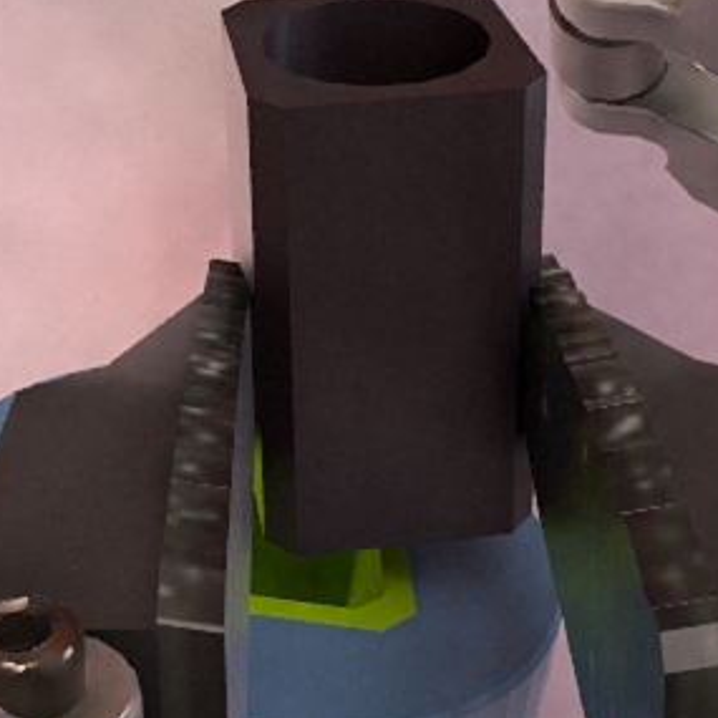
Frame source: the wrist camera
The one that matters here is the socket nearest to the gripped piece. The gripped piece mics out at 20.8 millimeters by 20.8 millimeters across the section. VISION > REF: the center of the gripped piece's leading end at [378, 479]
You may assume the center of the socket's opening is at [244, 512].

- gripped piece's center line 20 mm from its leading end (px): [376, 265]
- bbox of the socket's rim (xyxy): [98, 426, 387, 613]
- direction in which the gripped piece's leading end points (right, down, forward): [0.04, 0.93, 0.37]
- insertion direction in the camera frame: [-0.14, 0.95, 0.27]
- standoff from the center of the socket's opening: 5.4 mm
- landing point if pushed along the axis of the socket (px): [367, 537]

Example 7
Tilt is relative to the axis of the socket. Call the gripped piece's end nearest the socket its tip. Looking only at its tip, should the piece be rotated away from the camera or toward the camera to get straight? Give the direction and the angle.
Toward the camera, 7.7°

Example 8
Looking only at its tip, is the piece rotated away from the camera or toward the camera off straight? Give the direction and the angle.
Away from the camera, 7.7°

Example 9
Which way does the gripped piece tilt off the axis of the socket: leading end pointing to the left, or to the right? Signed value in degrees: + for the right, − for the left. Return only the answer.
+9.3

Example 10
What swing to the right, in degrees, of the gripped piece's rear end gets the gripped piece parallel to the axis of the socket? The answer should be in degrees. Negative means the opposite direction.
+9.3

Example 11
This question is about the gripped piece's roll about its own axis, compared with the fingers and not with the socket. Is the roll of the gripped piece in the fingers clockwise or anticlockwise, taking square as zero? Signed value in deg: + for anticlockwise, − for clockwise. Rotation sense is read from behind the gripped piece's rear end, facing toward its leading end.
+8.2

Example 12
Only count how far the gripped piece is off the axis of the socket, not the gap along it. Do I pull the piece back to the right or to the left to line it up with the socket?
left

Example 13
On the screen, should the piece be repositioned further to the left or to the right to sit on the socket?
It should be repositioned further to the left.

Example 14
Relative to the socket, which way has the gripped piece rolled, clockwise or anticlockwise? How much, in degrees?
anticlockwise, 8.2°

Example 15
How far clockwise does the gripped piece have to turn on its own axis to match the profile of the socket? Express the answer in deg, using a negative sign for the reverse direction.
+8.2
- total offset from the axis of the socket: 10.3 mm
